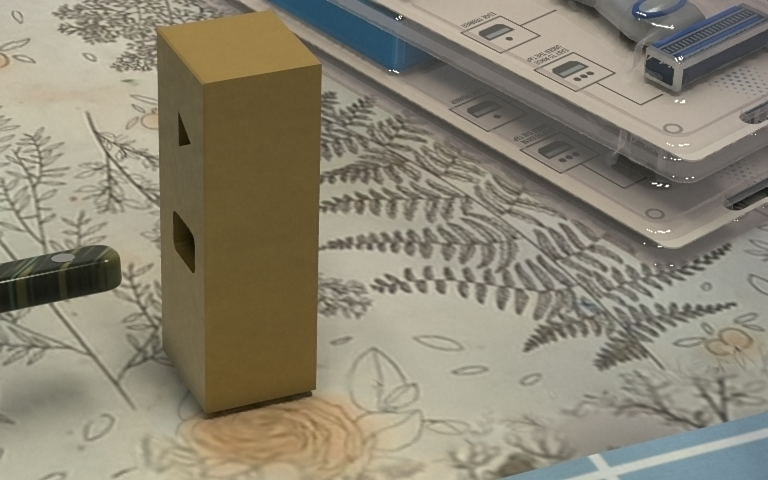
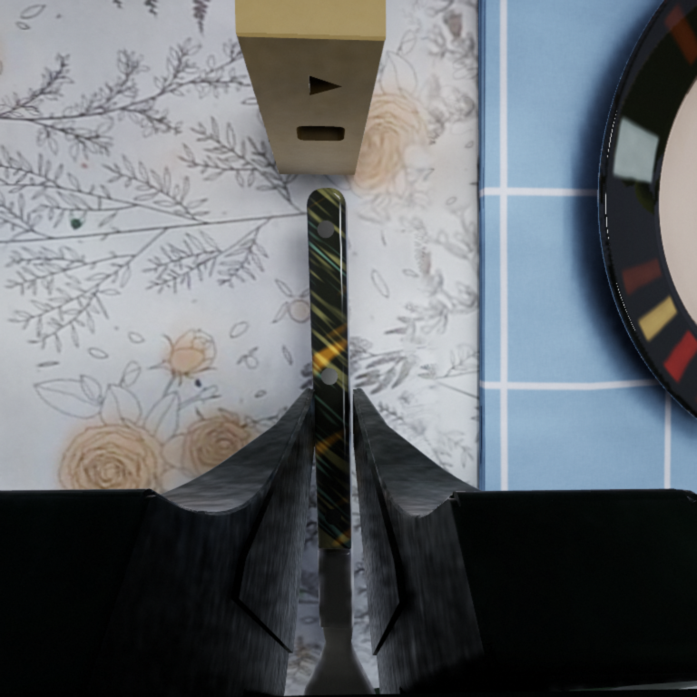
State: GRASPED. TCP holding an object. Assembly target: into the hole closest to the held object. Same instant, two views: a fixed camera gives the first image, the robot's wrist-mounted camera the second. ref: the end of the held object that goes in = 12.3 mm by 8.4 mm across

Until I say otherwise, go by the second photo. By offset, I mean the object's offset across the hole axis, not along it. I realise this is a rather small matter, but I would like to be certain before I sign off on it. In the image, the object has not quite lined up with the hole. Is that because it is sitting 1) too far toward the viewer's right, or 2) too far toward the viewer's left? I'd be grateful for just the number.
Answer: 1
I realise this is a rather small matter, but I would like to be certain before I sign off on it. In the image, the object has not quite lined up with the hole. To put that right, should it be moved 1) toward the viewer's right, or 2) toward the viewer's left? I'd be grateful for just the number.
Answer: 2
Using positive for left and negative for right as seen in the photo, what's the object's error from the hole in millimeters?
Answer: -2 mm
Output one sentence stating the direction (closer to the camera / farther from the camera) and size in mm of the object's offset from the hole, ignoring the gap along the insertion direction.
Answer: The object is 2 mm farther from the camera.
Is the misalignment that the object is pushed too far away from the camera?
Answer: Yes
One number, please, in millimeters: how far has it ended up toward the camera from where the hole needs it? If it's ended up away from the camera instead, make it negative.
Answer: -2 mm
